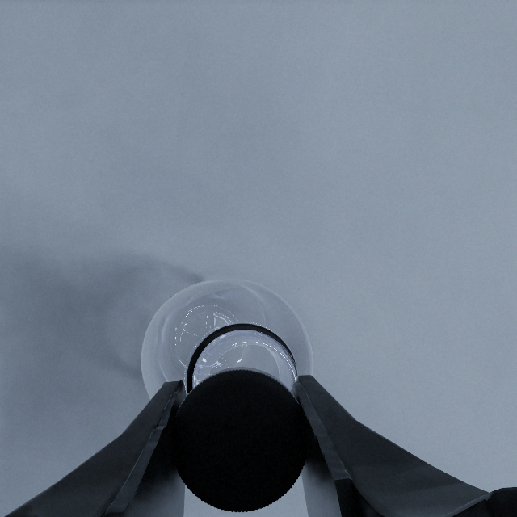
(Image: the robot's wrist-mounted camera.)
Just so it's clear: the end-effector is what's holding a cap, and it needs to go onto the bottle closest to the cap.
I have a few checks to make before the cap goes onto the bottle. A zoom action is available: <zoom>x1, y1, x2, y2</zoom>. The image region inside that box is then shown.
<zoom>100, 257, 360, 517</zoom>
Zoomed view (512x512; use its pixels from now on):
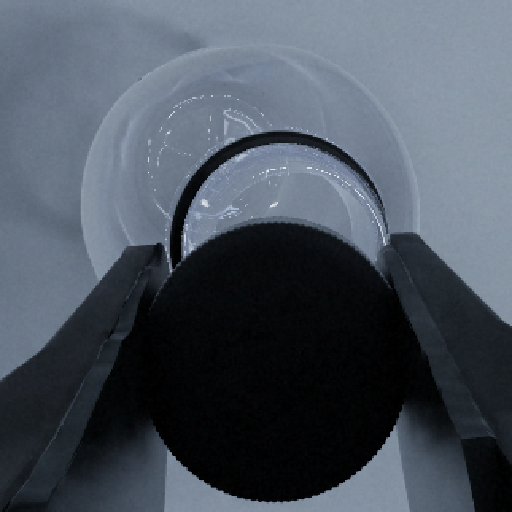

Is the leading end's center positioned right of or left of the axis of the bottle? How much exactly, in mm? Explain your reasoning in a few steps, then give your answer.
Leading end at (276, 343), bottle at (295, 259)
Gap along the axis ≈ 6.8 mm
Pushed straight on, it lands at (270, 330)
Its miss has a component of 24.6 px left
Scale that way ≈ 7.86 px/mm
Offset = 24.6 / 7.86 = 3.1 mm
So: Left, 3.1 mm

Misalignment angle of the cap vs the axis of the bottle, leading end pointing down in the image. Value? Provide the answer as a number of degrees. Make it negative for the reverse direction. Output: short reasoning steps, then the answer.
Leading end at (276, 343)
10 mm back along its center line: (275, 355)
If it were straight, that would be at (287, 365)
The difference has a component of 9.4 px up in the image
At about 9.17 px/mm, that's 9.4 / 9.17 = 1.0 mm
Its tail end leans asin(1.0 / 10) = 6° that way, so its leading end points down in the image
So: 6

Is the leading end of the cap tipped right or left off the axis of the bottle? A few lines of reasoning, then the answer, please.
Leading end at (276, 343)
10 mm back along its center line: (275, 355)
If it were straight, that would be at (287, 365)
The difference has a component of 11.9 px left
At about 8.95 px/mm, that's 11.9 / 8.95 = 1.3 mm
Its tail end leans asin(1.3 / 10) = 7° that way, so its leading end points right
So: Right

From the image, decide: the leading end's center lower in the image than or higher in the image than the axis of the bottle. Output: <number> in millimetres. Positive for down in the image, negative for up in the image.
8.8

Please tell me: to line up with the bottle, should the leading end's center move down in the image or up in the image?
Up
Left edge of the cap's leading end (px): (151, 346)
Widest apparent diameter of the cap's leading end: 259 px
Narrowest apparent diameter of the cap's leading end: 248 px
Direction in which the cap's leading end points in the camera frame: [-0.02, 0.17, 0.99]
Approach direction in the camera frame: [-0.15, 0.06, 0.99]
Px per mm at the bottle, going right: 7.8
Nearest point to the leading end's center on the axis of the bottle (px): (302, 268)
